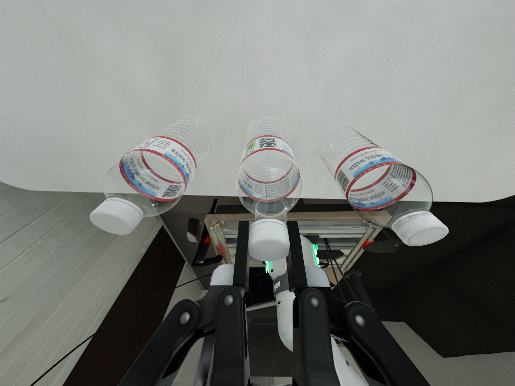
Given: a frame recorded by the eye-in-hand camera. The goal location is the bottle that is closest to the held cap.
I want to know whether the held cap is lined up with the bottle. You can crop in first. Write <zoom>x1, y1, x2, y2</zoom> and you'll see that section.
<zoom>220, 170, 320, 270</zoom>
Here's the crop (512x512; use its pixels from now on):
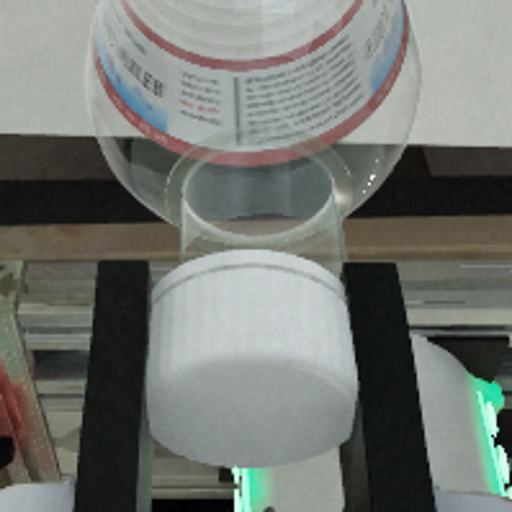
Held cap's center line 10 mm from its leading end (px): (250, 383)
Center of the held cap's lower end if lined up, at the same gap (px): (266, 318)
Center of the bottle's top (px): (258, 202)
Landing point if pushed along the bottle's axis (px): (243, 202)
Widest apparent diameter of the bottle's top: 188 px
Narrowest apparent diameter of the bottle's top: 129 px
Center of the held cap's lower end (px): (248, 317)
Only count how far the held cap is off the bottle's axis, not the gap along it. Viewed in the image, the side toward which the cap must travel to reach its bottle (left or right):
Right
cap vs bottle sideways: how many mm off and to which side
2.5 mm, left
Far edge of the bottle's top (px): (261, 262)
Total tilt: 1.4°
